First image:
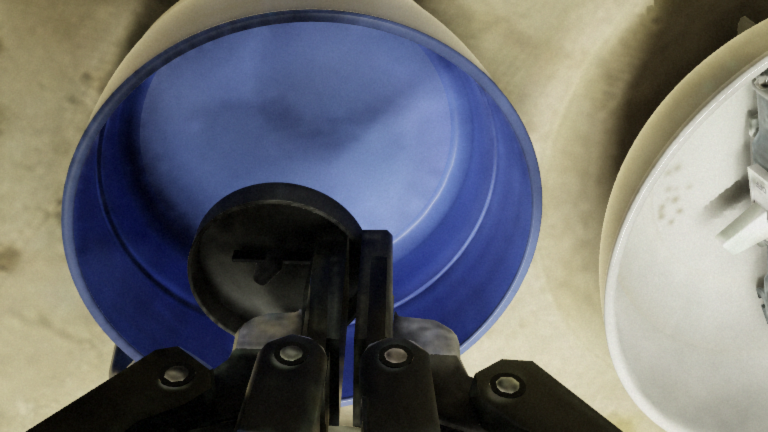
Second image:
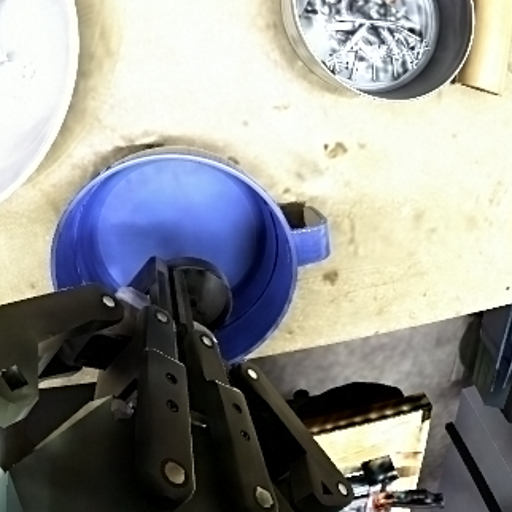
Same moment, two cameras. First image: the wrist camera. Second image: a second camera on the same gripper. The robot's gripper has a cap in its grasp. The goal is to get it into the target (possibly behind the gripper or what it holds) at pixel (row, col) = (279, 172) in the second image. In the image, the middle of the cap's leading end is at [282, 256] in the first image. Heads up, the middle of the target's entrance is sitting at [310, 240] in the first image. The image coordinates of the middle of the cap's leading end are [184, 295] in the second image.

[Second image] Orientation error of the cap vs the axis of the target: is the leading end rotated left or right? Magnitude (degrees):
Left, 6 deg
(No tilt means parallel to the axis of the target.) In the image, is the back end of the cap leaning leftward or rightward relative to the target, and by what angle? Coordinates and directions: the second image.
Rightward, 6°
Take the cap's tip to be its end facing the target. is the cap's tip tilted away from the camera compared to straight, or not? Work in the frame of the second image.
no
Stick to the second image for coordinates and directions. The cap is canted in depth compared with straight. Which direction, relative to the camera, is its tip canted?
Toward the camera
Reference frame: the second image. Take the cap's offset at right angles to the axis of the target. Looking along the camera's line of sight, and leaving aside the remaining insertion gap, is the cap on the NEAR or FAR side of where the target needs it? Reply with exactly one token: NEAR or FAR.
FAR
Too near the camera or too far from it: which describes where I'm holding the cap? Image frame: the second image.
Too far from it.
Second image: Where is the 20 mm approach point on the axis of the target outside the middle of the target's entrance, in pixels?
[170, 302]
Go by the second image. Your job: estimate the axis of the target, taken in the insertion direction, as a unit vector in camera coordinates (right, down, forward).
[-0.02, -0.47, 0.88]
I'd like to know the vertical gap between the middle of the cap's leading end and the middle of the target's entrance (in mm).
6.5 mm
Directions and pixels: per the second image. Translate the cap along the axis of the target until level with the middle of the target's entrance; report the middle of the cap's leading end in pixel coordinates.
[184, 288]
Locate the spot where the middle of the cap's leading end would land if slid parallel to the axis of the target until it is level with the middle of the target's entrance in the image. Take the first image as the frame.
[281, 240]
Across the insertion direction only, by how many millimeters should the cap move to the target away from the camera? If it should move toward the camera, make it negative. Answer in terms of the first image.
+0.8 mm
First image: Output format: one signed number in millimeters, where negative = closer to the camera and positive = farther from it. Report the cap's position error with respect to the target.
-0.8
